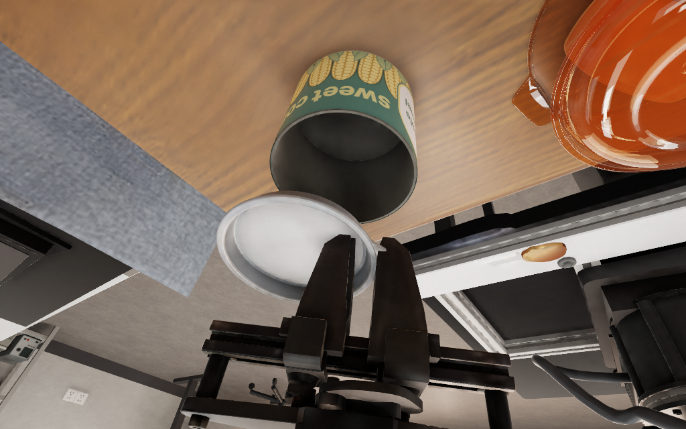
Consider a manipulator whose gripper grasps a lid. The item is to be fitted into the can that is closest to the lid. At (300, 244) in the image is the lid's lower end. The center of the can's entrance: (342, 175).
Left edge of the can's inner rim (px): (272, 160)
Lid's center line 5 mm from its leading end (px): (298, 253)
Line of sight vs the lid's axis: 50°
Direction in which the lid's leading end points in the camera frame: [0.12, -0.67, 0.73]
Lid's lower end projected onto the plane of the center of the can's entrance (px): (311, 200)

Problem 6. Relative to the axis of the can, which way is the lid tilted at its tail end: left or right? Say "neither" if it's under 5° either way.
neither

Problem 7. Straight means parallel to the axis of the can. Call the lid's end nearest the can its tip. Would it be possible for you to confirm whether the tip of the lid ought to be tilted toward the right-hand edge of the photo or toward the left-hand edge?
It ought to be tilted toward the left-hand edge.

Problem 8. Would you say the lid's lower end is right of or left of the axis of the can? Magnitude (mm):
Left, 12 mm

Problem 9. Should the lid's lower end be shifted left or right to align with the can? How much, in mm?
Right, 12 mm

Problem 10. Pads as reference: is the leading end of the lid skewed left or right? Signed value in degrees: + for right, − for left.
0

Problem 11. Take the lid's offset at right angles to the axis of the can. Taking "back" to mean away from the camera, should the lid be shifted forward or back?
forward

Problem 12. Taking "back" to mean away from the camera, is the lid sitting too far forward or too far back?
too far back

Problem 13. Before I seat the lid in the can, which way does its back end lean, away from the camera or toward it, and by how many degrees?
Toward the camera, by 5 degrees.

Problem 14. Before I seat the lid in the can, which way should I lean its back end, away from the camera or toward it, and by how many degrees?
Away from the camera, by 5 degrees.
